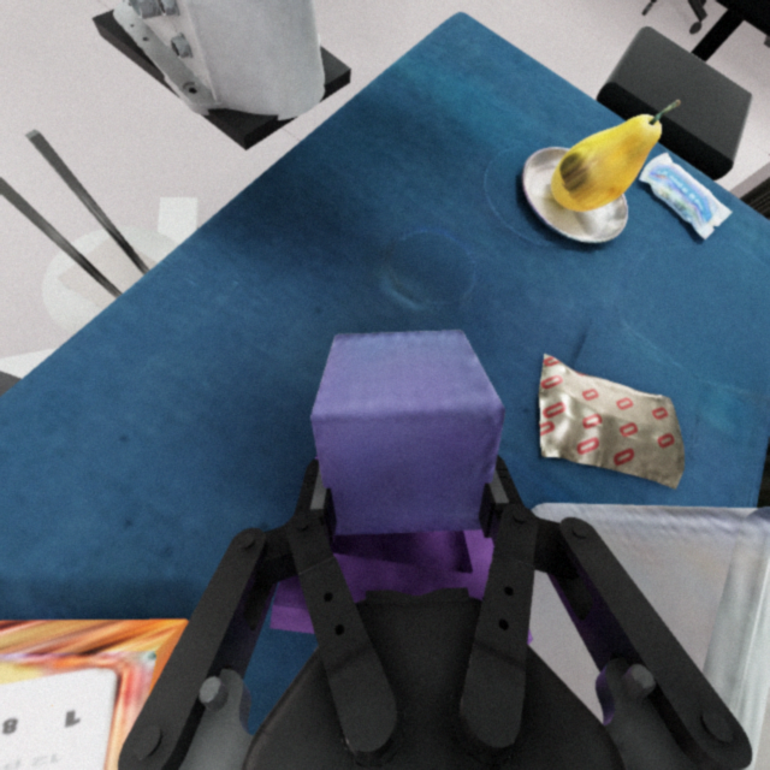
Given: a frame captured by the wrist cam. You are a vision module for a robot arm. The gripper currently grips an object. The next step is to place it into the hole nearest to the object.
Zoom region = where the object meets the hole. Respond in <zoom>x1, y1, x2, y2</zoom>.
<zoom>230, 270, 580, 620</zoom>
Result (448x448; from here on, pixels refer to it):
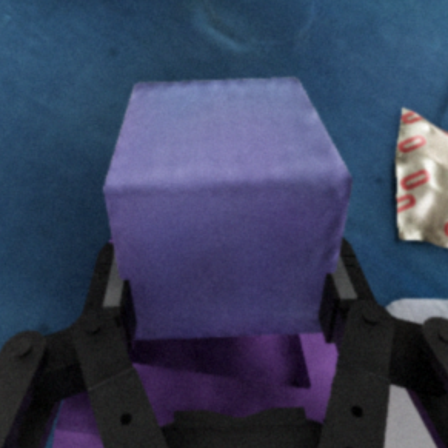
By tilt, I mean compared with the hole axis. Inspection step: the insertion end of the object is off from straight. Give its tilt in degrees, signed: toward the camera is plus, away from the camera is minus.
-8°
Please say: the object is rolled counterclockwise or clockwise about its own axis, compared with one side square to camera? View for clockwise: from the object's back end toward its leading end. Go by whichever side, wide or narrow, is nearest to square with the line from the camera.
Counterclockwise
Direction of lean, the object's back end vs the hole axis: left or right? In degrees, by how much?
Left, 13°
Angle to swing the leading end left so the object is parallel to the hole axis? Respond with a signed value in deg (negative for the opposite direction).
13
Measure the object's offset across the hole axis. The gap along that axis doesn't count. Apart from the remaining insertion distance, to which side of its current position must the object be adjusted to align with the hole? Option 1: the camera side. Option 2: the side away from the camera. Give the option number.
1
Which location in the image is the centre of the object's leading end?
(220,262)
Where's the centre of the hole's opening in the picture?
(213,293)
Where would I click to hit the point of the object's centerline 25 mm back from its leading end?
(220,218)
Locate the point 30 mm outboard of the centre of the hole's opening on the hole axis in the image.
(230,241)
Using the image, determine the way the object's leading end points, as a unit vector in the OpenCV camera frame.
[0.03, 0.85, 0.53]
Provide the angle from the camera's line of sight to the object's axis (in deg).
43°
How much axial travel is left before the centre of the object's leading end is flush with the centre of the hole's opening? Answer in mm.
14 mm
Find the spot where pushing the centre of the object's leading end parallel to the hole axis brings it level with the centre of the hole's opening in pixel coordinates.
(213,284)
